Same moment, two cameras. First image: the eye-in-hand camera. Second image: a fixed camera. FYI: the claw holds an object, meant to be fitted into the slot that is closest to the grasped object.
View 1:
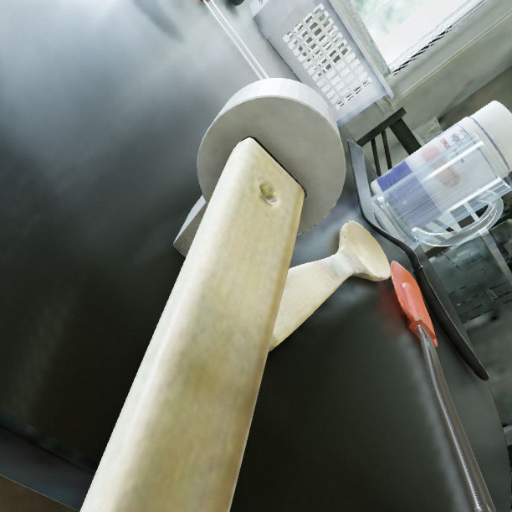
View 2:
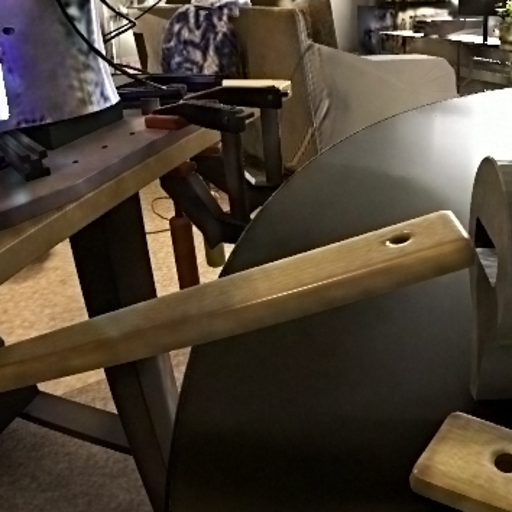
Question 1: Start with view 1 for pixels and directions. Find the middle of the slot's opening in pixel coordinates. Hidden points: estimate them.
(269, 174)

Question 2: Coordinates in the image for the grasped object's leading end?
(271, 167)

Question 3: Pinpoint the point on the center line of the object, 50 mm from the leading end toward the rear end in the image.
(226, 292)

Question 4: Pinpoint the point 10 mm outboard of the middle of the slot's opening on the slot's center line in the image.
(267, 185)

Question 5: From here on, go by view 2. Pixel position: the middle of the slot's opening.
(485, 249)

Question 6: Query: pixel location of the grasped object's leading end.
(465, 234)

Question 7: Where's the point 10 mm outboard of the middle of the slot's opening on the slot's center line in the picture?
(446, 250)

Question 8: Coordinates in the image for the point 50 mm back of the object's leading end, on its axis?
(276, 293)

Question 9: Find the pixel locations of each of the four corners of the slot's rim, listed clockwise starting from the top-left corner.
(476, 212), (498, 253), (494, 292), (473, 246)

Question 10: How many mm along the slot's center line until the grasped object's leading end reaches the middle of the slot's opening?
5 mm

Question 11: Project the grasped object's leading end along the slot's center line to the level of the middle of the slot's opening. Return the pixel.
(484, 234)

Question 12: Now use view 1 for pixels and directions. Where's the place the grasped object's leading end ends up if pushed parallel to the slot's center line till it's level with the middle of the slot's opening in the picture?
(272, 162)

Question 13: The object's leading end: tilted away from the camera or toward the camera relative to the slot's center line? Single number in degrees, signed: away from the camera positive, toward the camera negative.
-17

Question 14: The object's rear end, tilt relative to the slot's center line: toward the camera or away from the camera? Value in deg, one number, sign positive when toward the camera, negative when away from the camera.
-17

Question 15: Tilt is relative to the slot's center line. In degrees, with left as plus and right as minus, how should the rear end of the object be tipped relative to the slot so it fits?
-5°

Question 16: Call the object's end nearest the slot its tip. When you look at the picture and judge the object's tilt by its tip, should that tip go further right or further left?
The tip should go further left.

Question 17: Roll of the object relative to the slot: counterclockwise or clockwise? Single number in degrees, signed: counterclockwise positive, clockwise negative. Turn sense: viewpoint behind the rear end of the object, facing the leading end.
0

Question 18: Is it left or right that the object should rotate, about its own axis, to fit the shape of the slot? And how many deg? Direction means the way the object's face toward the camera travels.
0°

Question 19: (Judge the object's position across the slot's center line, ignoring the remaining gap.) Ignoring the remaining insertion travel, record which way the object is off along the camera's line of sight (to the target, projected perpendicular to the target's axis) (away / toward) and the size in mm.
Toward, 4 mm

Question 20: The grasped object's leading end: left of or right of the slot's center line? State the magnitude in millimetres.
0 mm

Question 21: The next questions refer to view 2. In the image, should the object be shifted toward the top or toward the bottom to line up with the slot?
Toward the bottom

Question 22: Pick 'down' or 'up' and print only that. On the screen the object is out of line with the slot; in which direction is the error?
up

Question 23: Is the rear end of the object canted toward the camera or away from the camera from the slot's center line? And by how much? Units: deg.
Away, 1°

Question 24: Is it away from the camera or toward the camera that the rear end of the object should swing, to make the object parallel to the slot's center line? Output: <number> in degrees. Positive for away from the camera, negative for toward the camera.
-1
